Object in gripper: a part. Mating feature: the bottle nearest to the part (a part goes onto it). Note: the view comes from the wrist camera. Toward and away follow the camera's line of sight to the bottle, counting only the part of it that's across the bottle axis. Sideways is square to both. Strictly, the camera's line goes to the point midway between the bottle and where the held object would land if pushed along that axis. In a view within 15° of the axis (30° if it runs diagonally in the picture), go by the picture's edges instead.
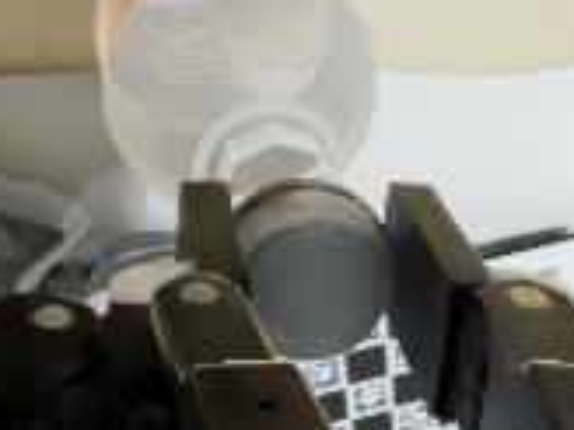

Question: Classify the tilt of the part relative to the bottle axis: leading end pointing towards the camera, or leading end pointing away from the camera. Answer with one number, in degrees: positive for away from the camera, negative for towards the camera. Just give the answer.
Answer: 9

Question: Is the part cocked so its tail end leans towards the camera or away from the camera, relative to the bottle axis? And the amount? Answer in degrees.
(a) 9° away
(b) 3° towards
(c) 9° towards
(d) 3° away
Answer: c

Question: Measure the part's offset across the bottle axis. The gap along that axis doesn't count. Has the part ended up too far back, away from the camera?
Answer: No

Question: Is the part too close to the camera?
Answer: Yes.

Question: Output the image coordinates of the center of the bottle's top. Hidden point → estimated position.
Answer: (276, 192)

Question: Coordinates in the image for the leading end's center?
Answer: (300, 260)

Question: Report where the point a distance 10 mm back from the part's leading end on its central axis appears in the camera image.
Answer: (311, 288)

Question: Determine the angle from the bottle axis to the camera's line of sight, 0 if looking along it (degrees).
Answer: 33

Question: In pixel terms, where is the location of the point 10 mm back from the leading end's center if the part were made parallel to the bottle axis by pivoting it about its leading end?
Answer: (314, 296)

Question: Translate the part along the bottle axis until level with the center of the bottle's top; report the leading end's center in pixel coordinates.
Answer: (266, 172)
